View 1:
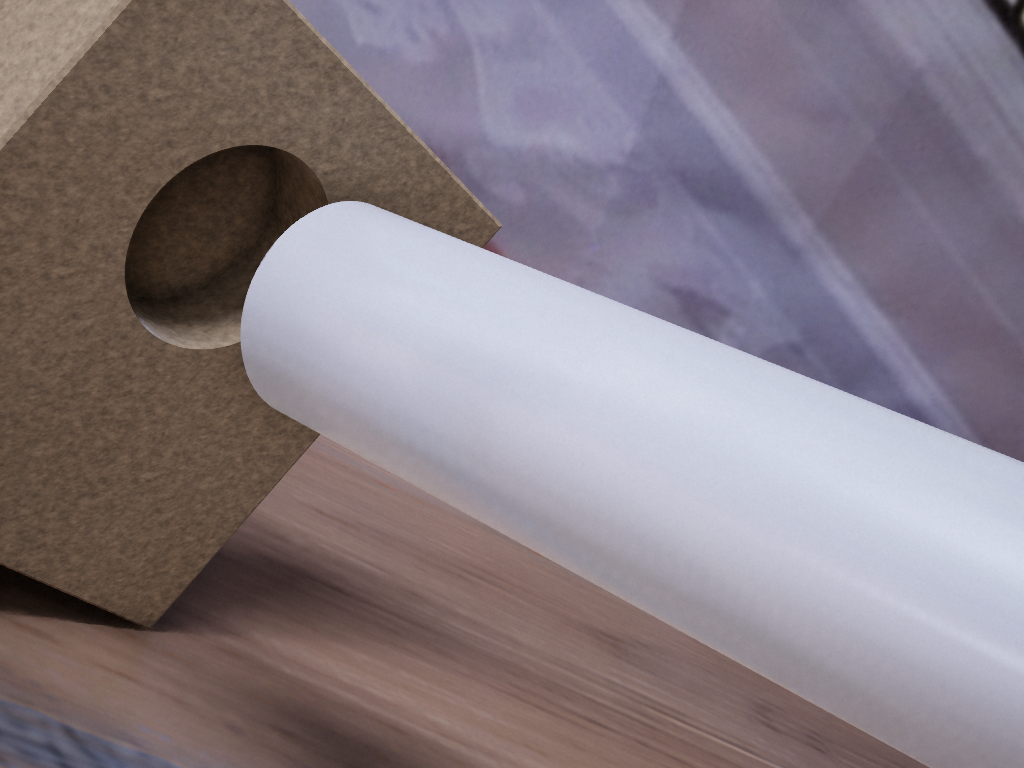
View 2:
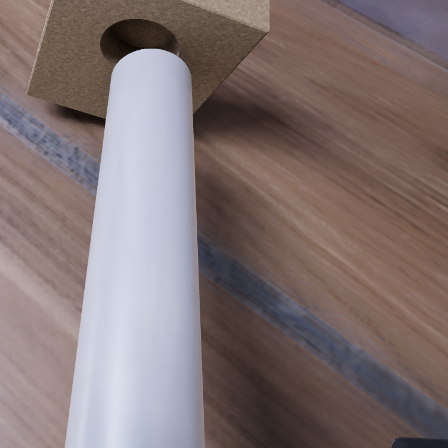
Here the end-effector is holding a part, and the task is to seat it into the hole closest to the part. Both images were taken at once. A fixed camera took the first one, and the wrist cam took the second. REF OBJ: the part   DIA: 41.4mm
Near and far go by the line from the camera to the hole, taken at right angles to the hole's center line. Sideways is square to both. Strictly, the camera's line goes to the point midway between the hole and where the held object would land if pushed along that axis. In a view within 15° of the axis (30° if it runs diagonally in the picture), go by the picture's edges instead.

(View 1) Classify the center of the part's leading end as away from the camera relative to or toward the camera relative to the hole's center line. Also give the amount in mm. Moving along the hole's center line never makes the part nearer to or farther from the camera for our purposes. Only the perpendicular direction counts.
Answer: away, 7.5 mm
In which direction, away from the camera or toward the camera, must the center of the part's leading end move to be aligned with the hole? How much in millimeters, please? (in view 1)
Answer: toward, 7.5 mm
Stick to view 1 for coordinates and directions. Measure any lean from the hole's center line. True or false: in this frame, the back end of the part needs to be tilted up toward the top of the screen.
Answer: False
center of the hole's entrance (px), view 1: (231, 250)
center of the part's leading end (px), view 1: (325, 307)
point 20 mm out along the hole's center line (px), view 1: (284, 301)
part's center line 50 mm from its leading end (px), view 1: (523, 400)
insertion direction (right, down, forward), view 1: [-0.60, -0.52, 0.62]
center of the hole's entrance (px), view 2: (139, 48)
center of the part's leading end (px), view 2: (150, 80)
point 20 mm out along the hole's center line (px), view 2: (134, 77)
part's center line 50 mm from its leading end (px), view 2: (147, 151)
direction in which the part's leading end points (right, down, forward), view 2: [0.08, -0.78, 0.62]
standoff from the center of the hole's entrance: 21.1 mm
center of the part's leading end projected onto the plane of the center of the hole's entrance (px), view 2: (155, 49)
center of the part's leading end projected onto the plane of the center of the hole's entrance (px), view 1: (268, 254)
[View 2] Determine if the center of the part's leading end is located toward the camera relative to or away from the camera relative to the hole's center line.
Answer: toward
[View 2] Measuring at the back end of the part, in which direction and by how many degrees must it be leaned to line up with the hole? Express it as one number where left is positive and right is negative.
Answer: +3°
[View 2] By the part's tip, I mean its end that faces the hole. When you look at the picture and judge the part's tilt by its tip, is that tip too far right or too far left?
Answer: The tip is too far left.
